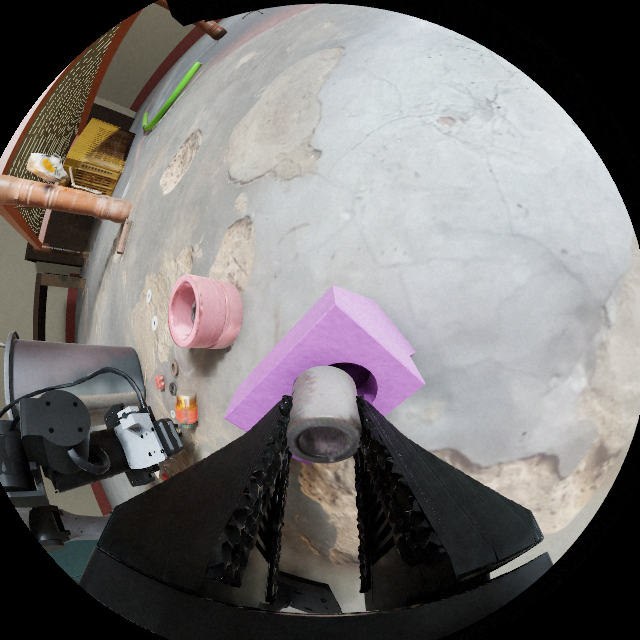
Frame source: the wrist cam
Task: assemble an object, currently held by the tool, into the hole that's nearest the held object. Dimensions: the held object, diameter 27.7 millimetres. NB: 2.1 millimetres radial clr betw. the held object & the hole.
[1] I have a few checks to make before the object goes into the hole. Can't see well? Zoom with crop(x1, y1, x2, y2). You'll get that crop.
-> crop(240, 320, 450, 530)
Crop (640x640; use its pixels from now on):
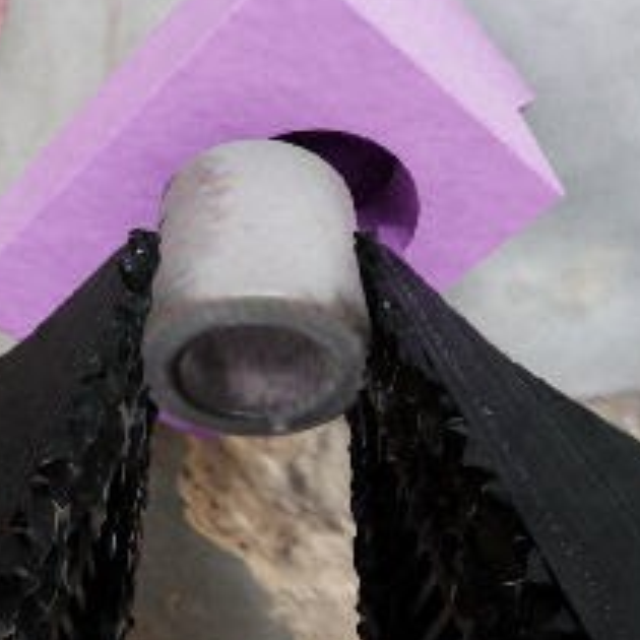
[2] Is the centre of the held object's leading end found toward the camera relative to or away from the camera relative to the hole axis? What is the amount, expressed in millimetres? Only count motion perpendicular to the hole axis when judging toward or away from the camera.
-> 2 mm toward
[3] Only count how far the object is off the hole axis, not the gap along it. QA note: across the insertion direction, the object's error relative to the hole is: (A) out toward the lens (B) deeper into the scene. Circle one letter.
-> A
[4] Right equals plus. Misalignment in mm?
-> -8 mm
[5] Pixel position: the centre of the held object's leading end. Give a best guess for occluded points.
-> (256, 215)
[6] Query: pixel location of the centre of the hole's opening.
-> (311, 220)
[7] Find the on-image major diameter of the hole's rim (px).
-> 218
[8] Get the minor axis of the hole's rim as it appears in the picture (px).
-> 166
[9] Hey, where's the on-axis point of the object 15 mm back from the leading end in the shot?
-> (256, 289)
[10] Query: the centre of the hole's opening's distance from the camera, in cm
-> 11.1 cm
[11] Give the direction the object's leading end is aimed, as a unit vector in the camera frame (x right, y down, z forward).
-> [0.01, -0.40, 0.92]
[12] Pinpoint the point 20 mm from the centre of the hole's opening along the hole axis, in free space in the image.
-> (321, 319)
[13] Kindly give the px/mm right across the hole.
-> 6.9
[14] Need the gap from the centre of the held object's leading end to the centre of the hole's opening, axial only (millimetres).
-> 1
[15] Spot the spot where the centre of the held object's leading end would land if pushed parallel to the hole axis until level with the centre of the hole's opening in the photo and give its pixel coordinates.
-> (256, 211)
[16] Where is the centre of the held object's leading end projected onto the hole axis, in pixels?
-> (312, 225)
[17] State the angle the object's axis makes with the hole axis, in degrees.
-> 1
